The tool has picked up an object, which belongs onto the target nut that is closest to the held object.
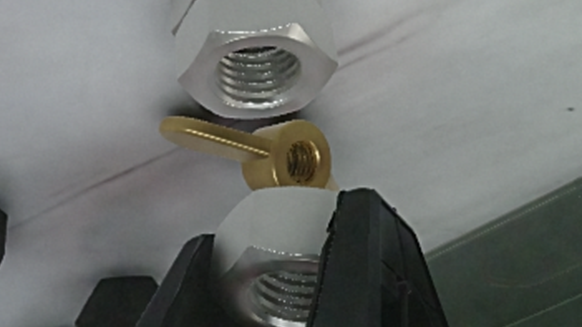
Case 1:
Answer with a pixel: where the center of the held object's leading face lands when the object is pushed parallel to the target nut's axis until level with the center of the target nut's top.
[284, 90]
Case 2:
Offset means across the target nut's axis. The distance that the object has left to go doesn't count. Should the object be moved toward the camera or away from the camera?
toward the camera
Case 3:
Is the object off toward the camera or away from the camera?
away from the camera
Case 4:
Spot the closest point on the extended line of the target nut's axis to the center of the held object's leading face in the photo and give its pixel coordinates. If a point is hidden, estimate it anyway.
[277, 222]
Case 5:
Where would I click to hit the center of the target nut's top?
[260, 79]
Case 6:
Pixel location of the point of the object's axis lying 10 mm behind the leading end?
[299, 290]
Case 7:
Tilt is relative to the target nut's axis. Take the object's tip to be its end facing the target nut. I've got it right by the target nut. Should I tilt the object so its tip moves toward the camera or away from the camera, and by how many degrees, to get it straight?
Tip toward the camera, 7°
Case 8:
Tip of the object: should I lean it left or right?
Left.
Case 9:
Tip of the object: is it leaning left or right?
Right.
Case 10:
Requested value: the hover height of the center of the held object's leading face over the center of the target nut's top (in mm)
26.6 mm
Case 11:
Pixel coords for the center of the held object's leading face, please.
[303, 232]
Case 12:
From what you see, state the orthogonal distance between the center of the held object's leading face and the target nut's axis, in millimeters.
5.5 mm
